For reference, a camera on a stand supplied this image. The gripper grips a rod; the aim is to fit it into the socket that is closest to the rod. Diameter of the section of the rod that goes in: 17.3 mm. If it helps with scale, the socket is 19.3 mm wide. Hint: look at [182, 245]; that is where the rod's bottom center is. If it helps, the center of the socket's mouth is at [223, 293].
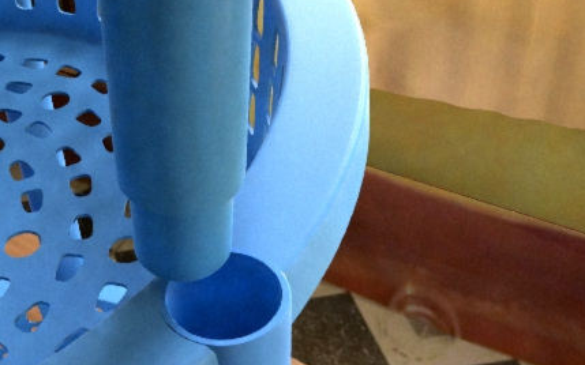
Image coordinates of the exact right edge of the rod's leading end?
[231, 243]

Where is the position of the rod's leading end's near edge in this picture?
[185, 283]

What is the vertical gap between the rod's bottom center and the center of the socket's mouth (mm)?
3.2 mm

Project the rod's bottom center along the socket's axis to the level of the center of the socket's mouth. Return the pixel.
[184, 258]

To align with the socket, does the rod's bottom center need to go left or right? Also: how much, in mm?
right, 6.1 mm

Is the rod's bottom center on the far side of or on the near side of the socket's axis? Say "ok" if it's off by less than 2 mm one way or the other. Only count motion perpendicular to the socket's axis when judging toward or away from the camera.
far side

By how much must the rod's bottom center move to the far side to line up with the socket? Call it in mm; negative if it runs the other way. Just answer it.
-9.2

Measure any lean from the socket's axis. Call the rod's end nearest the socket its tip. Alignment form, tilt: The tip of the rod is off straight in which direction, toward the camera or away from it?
The tip is off straight by 4° away from the camera.

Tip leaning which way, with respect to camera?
Away from the camera.

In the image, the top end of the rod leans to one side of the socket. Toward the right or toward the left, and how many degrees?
Toward the right, 4°

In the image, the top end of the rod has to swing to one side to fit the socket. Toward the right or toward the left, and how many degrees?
Toward the left, 4°

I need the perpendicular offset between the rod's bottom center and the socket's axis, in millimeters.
11.1 mm
